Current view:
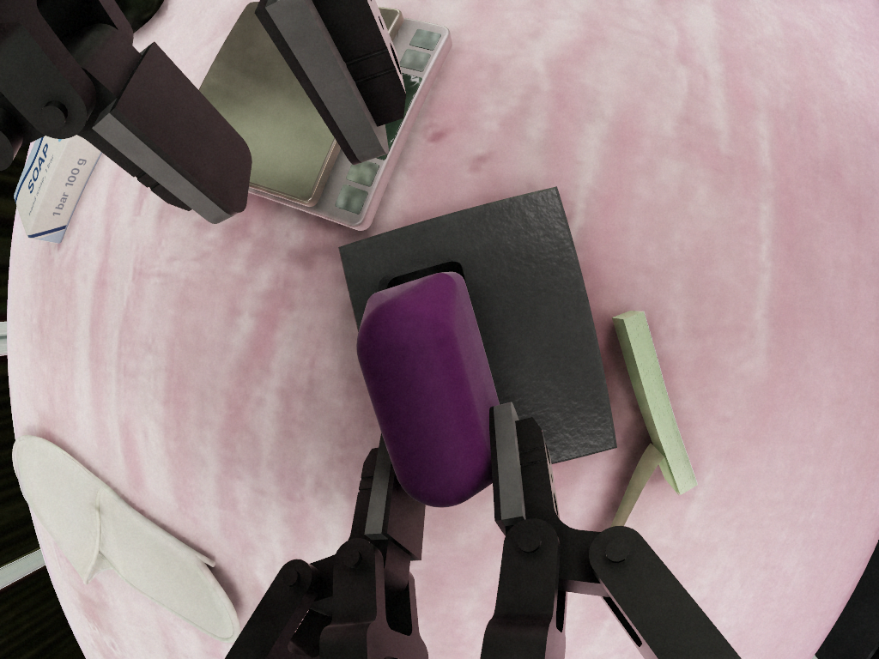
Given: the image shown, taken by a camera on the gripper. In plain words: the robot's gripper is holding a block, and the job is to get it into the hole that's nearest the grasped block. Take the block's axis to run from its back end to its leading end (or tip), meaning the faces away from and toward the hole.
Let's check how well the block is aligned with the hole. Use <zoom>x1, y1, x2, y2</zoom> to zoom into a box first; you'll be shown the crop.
<zoom>230, 160, 670, 600</zoom>
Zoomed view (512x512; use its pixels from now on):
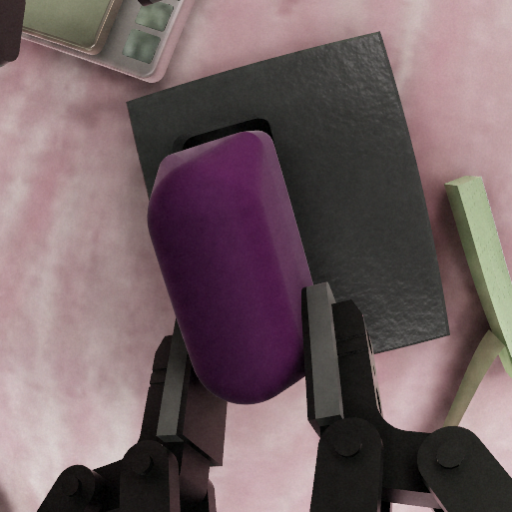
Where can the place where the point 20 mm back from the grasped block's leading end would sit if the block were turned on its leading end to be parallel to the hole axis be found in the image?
(243, 263)
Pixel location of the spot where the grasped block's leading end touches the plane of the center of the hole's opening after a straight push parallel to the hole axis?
(257, 245)
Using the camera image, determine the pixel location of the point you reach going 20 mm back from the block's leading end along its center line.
(237, 271)
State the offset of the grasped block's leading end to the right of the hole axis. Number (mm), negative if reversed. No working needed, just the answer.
4
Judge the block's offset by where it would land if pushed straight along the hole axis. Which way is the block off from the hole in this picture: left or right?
right
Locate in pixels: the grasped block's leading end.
(254, 250)
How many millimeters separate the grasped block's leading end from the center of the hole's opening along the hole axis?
Unclear when looking along the axis: probably 0 to 13 mm. A side view would settle it.
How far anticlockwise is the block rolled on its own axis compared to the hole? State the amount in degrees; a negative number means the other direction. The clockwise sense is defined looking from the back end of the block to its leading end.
1
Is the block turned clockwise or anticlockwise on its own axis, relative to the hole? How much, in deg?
1 degree anticlockwise
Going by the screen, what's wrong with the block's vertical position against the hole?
It's low
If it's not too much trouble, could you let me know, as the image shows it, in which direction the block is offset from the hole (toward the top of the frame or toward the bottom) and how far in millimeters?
Toward the bottom of the frame, 4 mm
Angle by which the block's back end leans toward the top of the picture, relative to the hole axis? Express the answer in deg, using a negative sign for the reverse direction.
-6
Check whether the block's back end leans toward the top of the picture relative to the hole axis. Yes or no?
No
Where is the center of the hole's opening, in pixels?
(243, 232)
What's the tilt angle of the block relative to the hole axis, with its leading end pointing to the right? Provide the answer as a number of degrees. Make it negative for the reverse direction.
4
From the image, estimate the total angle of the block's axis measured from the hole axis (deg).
7
